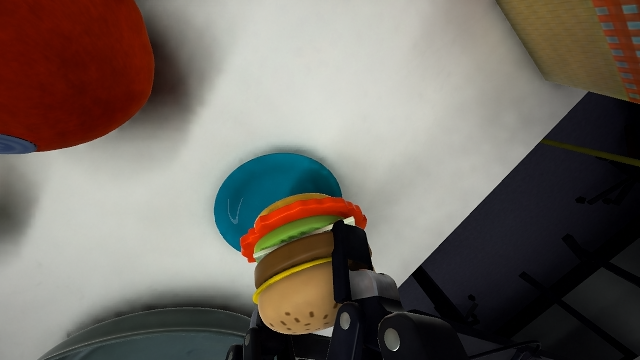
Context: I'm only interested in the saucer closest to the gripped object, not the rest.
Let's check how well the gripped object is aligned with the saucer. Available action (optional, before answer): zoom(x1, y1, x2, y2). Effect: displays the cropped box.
zoom(150, 10, 440, 300)
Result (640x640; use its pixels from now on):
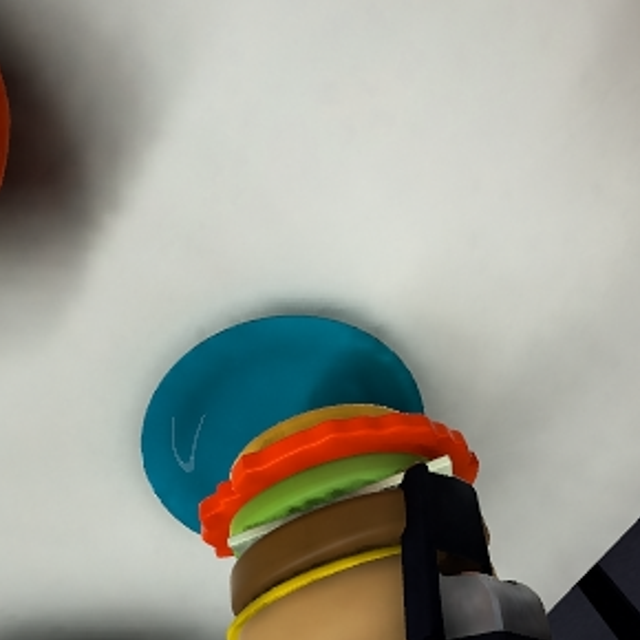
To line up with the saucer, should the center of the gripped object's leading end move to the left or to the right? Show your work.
Leading end at (329, 458), saucer at (293, 446)
Gap along the axis ≈ 18.5 mm
Pushed straight in, it lands at (322, 428)
Its miss has a component of 31.4 px to the right
Scale that way ≈ 2.84 px/mm
Offset = 31.4 / 2.84 = 11.1 mm
Answer: Left
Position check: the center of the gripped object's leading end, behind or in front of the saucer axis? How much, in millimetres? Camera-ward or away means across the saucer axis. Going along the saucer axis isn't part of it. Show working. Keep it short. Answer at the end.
Leading end at (329, 458), saucer at (293, 446)
Gap along the axis ≈ 18.5 mm
Pushed straight in, it lands at (322, 428)
Its miss has a component of 12.0 px toward the viewer
Scale that way ≈ 2.37 px/mm
Offset = 12.0 / 2.37 = 5.1 mm
Answer: In front, 5.1 mm
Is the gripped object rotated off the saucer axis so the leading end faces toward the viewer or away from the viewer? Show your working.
If it were straight, the gripped object would be seen about 36° from end-on
It's seen about 60° from end-on
Its rear end leans 60 - 36 = 24° away from the viewer, so its leading end points toward the viewer
Answer: Toward
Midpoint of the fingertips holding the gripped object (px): (351, 506)
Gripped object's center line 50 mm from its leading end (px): (366, 628)
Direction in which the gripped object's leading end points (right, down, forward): [-0.25, -0.74, 0.62]
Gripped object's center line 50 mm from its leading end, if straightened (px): (360, 588)
